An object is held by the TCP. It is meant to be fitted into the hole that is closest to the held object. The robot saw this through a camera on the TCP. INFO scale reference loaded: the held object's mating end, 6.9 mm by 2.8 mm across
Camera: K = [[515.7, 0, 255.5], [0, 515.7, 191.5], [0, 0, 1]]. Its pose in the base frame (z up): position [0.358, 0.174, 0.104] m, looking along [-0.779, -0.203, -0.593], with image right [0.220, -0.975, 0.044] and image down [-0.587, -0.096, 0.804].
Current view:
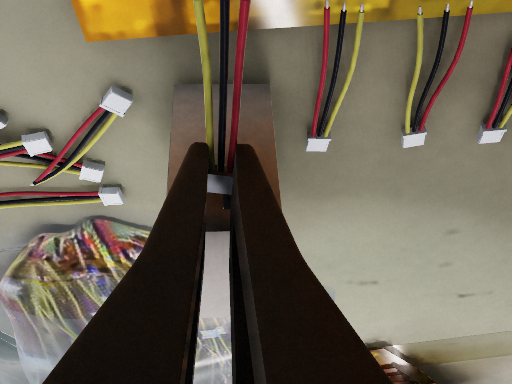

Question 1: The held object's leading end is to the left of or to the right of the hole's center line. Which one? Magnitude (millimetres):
left, 5 mm
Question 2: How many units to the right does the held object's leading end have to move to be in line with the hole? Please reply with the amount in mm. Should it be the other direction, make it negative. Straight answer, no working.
+5
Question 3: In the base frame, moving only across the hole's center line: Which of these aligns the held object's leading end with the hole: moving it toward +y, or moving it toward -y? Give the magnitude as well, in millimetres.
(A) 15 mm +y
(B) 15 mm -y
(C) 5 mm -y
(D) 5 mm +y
C
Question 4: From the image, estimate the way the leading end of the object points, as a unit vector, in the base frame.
[-0.99, -0.12, 0.00]
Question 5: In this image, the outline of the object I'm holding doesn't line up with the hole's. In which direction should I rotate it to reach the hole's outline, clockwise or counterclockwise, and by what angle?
Counterclockwise, 7°.
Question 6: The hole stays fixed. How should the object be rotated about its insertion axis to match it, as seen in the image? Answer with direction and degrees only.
counterclockwise 7 degrees
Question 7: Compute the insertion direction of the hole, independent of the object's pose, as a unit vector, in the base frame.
[-0.98, -0.19, 0.00]
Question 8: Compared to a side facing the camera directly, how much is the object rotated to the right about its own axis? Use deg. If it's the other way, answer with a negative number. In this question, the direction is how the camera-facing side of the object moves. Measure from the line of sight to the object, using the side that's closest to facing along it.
-3
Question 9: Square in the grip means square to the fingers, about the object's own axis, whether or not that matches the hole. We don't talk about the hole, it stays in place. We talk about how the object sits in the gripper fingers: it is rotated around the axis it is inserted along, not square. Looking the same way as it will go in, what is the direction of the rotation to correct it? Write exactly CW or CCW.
CCW
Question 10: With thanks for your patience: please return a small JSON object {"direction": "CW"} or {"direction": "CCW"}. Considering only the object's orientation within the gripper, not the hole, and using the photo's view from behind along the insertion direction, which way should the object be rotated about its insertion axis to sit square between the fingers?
{"direction": "CCW"}
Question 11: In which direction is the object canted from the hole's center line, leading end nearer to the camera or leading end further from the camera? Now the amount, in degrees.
0°
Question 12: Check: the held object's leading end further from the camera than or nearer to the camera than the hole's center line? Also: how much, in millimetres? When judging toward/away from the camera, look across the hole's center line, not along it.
nearer, 1 mm
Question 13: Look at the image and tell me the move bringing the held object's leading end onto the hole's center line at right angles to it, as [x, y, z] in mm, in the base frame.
[0.9, -4.9, -1.3]
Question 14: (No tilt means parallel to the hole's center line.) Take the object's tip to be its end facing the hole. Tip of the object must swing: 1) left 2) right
2
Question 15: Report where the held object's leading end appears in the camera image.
(219, 189)
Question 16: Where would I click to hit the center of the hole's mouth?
(242, 200)
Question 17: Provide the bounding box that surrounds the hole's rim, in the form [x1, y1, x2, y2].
[222, 191, 263, 209]
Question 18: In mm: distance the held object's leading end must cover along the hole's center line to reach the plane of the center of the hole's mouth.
6 mm
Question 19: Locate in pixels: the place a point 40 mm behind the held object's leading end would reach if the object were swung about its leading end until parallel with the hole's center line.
(213, 25)
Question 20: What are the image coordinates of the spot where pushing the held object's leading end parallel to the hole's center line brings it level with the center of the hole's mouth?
(219, 205)
